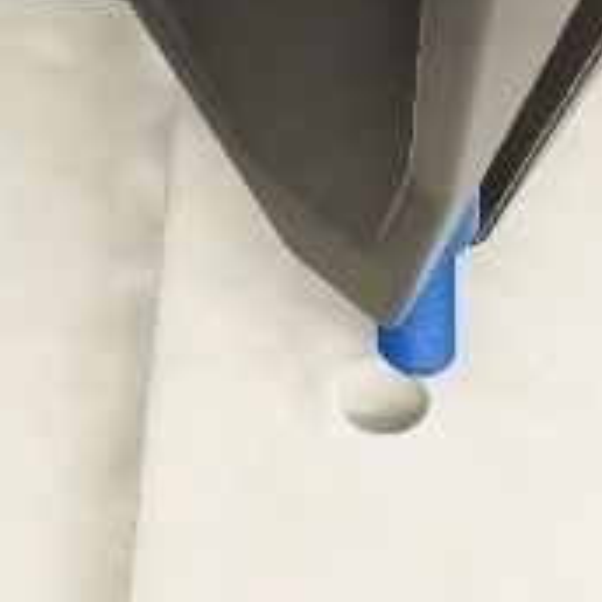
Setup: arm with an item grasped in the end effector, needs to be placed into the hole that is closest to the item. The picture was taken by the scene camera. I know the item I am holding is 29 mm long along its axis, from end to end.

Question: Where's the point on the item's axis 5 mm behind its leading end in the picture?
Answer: (415, 320)
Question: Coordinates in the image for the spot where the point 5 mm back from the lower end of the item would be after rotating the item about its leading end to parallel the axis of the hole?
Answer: (415, 319)
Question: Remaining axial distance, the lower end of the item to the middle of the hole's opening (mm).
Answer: 0.3 mm
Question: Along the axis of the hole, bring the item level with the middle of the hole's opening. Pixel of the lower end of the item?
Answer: (417, 350)
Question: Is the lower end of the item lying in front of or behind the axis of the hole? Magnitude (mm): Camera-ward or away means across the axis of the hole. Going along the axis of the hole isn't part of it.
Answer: Behind, 6.4 mm
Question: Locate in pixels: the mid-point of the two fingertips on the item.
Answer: (382, 244)
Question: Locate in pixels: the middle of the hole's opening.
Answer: (384, 399)
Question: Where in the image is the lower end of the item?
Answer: (417, 349)
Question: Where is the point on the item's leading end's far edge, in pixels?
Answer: (414, 319)
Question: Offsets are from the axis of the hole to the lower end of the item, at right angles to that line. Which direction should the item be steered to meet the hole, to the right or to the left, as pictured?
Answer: It should be steered to the left.
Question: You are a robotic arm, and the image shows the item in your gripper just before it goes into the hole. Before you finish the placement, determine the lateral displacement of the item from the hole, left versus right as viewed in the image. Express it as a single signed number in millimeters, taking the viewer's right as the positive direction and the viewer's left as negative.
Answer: +3.9 mm
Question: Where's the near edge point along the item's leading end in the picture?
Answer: (420, 379)
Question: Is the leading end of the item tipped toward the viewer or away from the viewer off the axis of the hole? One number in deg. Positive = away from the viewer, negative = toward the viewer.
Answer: 1
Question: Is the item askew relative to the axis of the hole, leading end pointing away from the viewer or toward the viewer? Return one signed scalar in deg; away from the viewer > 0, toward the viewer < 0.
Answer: 1
